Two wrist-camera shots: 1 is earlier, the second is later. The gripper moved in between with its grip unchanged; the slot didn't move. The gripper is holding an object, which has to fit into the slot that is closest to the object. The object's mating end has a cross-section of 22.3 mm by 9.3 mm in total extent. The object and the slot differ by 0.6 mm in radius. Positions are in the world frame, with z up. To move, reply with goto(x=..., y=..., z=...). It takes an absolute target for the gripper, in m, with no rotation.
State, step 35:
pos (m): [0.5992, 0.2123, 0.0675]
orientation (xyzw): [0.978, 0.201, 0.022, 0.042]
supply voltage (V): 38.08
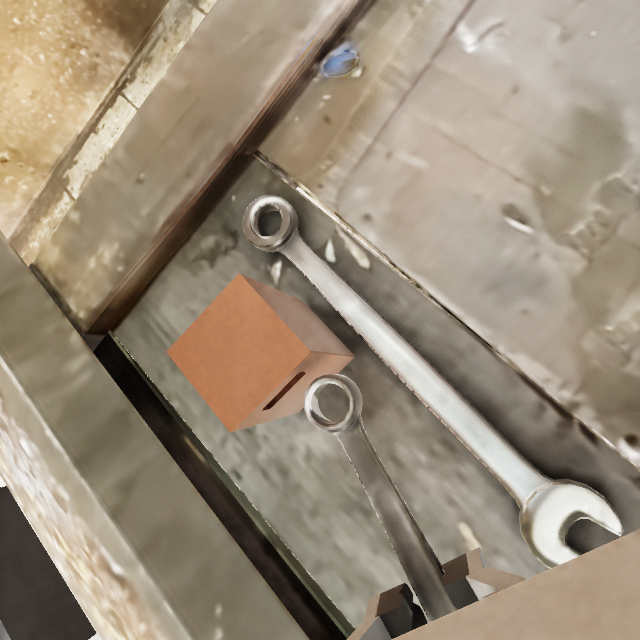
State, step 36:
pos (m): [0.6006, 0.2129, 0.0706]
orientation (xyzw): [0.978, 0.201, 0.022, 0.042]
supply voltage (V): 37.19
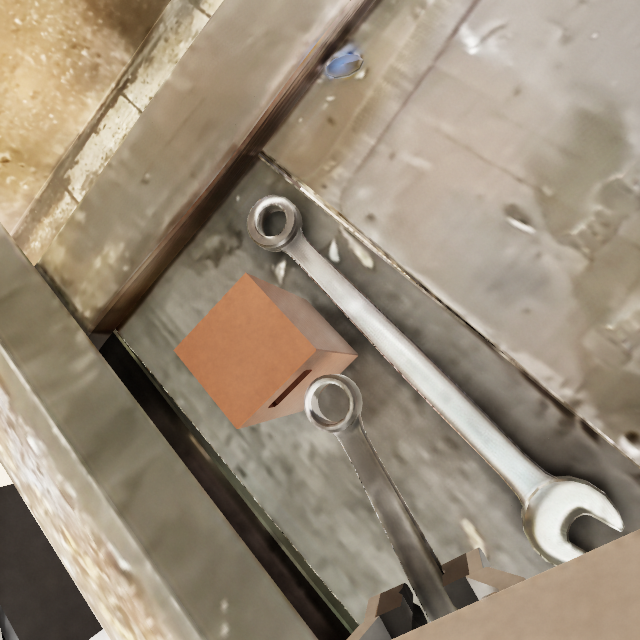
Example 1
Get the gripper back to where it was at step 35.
goto(x=0.5992, y=0.2123, z=0.0675)
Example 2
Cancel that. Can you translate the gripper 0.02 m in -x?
goto(x=0.5806, y=0.2129, z=0.0706)
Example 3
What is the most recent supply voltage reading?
37.19 V
